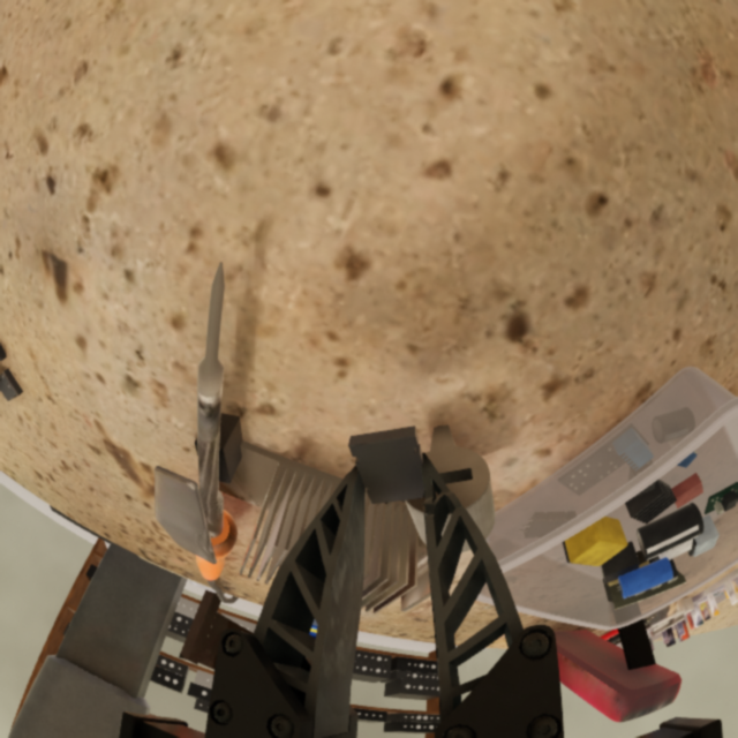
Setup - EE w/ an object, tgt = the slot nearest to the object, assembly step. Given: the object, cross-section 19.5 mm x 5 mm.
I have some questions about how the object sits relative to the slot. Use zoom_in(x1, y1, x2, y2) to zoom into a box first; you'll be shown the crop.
zoom_in(260, 360, 490, 590)
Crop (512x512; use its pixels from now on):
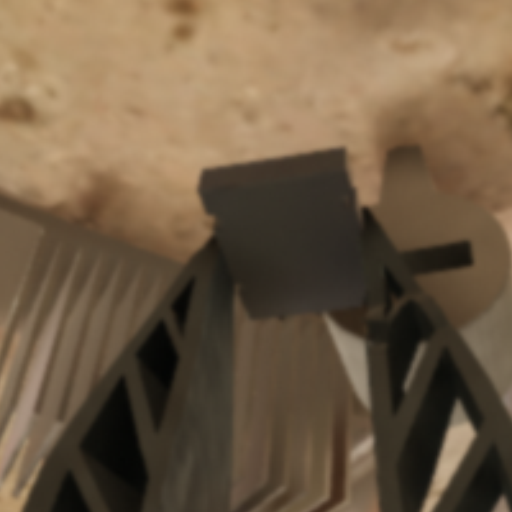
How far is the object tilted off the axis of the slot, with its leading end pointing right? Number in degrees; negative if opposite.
-3
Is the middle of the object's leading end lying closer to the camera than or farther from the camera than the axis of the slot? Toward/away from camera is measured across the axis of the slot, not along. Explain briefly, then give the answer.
Leading end at (318, 315), slot at (411, 263)
Gap along the axis ≈ 8.7 mm
Pushed straight in, it lands at (331, 346)
Its miss has a component of 53.5 px closer to the camera
Scale that way ≈ 4.8 px/mm
Offset = 53.5 / 4.8 = 11.1 mm
Final answer: Closer
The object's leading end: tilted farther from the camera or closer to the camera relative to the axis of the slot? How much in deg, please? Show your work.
Leading end at (318, 315)
20 mm back along its center line: (286, 216)
If it were straight, that would be at (281, 227)
The difference has a component of 8.5 px farther from the camera
At about 5.2 px/mm, that's 8.5 / 5.2 = 1.6 mm
Its back end leans asin(1.6 / 20) = 5° that way, so its leading end points closer to the camera
Final answer: Closer, 5°
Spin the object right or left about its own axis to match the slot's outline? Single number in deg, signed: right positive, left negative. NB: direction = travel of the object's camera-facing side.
-1
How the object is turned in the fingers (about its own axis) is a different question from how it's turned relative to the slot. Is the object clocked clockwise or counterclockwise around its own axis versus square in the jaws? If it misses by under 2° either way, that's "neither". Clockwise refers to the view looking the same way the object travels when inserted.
neither
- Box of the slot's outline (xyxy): [352, 239, 473, 285]
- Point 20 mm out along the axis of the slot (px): (388, 179)
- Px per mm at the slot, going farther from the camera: 4.6
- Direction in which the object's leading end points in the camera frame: [0.26, 0.86, 0.43]
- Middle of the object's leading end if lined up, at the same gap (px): (402, 228)
